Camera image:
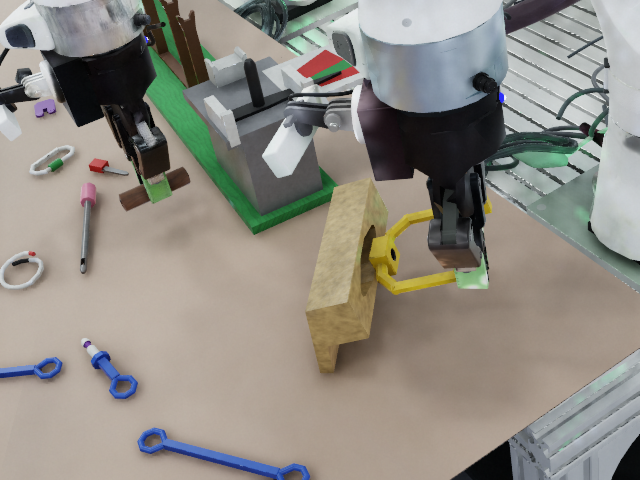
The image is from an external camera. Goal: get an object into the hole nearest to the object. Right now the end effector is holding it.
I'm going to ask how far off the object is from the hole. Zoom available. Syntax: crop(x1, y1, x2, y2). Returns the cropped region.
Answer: crop(290, 130, 510, 350)
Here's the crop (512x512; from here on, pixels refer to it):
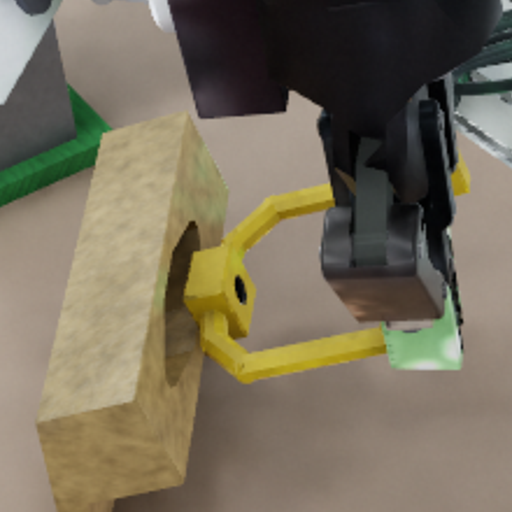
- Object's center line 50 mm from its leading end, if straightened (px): (330, 267)
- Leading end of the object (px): (199, 299)
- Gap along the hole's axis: 1.0 mm

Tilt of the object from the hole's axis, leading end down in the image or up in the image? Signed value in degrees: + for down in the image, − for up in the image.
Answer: -1

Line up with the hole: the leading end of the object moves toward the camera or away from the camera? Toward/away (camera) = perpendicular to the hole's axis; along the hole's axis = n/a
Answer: Toward

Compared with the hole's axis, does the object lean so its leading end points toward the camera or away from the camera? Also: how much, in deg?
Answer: Away, 2 degrees

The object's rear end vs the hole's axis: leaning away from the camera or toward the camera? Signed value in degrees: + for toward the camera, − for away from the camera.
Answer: +2
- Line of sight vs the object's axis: 68 degrees
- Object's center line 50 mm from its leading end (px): (329, 270)
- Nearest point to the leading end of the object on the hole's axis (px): (185, 300)
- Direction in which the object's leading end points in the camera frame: [-0.88, 0.21, 0.42]
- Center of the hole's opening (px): (182, 300)
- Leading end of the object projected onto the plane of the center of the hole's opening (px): (197, 299)
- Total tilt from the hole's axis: 2 degrees
